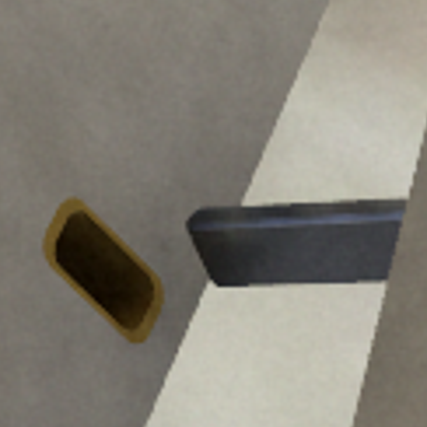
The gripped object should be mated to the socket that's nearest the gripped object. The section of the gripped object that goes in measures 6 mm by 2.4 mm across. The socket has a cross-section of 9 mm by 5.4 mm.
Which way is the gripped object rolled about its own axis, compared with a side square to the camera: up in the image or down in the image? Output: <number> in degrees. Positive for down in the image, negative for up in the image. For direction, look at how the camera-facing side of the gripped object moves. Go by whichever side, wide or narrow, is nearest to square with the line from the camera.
32
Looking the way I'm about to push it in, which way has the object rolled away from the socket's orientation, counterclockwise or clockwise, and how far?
Clockwise, 13°.
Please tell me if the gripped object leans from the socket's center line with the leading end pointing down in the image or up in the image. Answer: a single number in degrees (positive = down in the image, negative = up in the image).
-15
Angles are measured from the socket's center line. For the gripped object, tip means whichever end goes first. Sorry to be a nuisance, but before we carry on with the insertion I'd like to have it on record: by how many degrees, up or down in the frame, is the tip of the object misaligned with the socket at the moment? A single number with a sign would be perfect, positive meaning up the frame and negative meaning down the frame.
+15°
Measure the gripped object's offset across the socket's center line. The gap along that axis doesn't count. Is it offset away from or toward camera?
Away
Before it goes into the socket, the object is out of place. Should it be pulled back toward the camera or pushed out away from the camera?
Pulled back
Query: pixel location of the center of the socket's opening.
x=105, y=270
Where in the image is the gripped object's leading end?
x=203, y=248
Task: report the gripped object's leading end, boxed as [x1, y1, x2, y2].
[180, 208, 225, 287]
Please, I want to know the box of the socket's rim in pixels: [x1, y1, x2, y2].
[55, 211, 153, 329]
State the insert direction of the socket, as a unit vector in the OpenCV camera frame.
[-0.84, 0.31, 0.45]
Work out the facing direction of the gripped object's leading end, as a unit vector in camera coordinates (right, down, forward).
[-0.88, 0.05, 0.47]
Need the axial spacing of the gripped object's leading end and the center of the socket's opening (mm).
4.3 mm
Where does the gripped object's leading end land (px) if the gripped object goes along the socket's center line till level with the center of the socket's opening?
x=160, y=265
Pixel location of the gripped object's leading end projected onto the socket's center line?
x=149, y=253
